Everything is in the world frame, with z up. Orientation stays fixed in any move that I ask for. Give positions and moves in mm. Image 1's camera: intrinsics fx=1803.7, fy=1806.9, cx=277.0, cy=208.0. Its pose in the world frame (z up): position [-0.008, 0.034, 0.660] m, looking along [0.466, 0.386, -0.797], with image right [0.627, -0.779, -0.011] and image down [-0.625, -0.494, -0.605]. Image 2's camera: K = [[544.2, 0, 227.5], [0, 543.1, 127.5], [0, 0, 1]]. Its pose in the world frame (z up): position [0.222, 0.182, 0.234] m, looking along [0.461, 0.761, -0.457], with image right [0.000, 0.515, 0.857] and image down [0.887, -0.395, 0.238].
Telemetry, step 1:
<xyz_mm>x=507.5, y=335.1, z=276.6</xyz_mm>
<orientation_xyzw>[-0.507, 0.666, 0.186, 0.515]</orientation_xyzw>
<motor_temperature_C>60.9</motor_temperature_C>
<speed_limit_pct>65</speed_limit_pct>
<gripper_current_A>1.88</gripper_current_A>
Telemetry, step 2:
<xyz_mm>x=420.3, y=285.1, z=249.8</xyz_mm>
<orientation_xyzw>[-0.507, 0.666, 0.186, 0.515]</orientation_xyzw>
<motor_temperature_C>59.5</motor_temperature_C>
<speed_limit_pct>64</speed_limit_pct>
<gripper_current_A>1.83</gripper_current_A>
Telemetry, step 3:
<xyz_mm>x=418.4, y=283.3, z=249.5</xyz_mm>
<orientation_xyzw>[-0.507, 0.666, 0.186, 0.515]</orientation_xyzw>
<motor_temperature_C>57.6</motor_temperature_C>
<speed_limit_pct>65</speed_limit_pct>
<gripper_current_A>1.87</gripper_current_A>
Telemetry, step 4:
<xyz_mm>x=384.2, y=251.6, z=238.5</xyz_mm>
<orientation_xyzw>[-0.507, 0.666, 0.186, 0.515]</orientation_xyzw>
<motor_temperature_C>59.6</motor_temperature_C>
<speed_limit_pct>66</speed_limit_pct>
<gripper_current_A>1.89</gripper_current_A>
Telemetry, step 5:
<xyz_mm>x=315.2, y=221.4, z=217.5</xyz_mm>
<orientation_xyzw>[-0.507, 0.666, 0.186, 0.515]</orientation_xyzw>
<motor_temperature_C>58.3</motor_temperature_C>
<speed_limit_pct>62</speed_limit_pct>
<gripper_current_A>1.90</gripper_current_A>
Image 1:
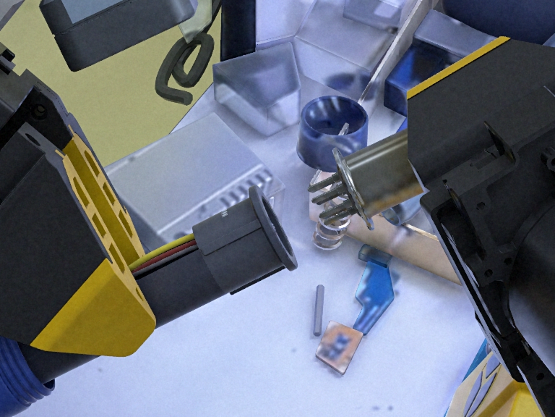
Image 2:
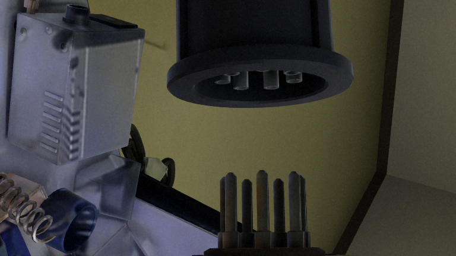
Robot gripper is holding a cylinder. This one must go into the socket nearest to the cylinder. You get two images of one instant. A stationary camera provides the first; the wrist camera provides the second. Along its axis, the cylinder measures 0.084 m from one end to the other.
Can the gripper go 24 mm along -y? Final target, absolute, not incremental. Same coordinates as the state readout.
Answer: x=315.2, y=197.4, z=217.5
